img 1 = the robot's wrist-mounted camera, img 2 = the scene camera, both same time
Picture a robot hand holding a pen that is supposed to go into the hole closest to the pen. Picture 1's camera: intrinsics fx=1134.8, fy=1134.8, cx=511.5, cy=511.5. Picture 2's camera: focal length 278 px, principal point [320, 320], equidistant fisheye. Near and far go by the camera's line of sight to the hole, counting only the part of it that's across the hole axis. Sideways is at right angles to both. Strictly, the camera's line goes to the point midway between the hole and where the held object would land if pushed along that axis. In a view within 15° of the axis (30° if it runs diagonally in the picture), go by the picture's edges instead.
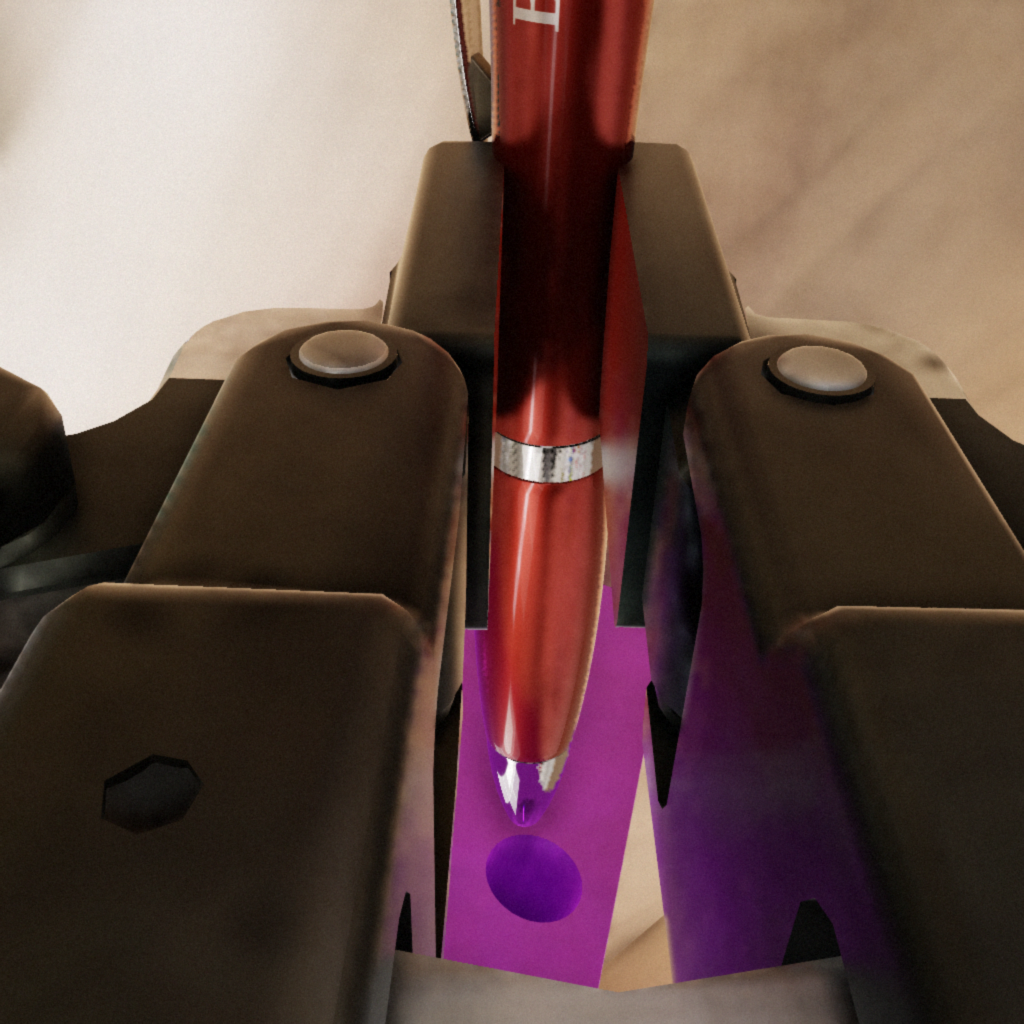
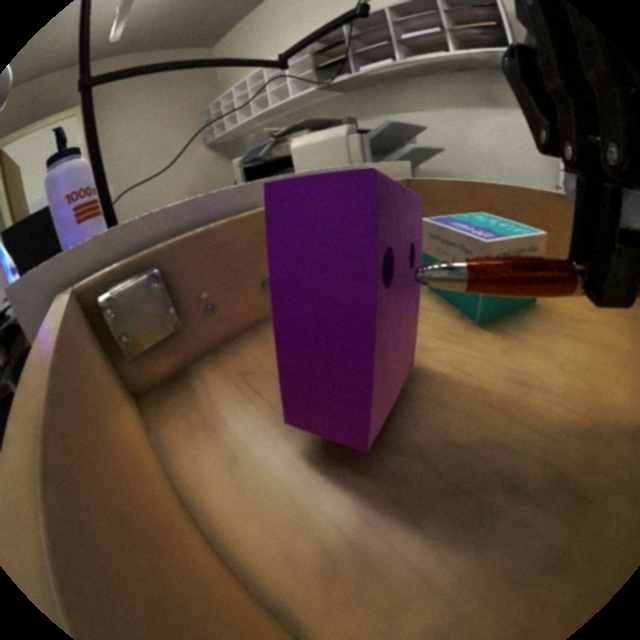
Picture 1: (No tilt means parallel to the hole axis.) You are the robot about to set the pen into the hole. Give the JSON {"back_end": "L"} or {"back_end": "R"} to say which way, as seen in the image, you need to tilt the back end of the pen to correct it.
{"back_end": "R"}
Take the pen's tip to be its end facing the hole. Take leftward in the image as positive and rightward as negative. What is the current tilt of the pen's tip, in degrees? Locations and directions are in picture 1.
-13°
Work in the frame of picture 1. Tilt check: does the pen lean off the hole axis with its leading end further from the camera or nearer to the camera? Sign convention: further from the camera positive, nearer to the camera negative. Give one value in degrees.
5
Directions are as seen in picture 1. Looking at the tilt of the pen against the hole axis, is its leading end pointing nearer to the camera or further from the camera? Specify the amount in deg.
5 degrees further
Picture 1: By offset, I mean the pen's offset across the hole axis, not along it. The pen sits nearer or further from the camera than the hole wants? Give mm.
Further, 1.7 mm.
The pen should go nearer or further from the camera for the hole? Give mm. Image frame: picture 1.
Nearer, 1.7 mm.
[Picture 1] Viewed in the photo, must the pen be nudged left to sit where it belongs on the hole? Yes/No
No
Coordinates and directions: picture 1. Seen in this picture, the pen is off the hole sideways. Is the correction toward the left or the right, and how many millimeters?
Toward the right, 4.3 mm
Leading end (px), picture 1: [524, 815]
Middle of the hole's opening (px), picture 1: [534, 877]
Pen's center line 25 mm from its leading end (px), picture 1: [534, 665]
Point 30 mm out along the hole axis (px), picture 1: [615, 712]
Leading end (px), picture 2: [414, 275]
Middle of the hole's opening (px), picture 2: [388, 267]
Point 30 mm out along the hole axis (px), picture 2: [493, 278]
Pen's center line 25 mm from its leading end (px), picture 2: [494, 275]
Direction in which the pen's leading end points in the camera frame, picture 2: [-0.96, 0.00, 0.29]
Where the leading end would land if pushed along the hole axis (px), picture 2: [392, 273]
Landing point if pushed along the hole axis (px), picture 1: [508, 850]
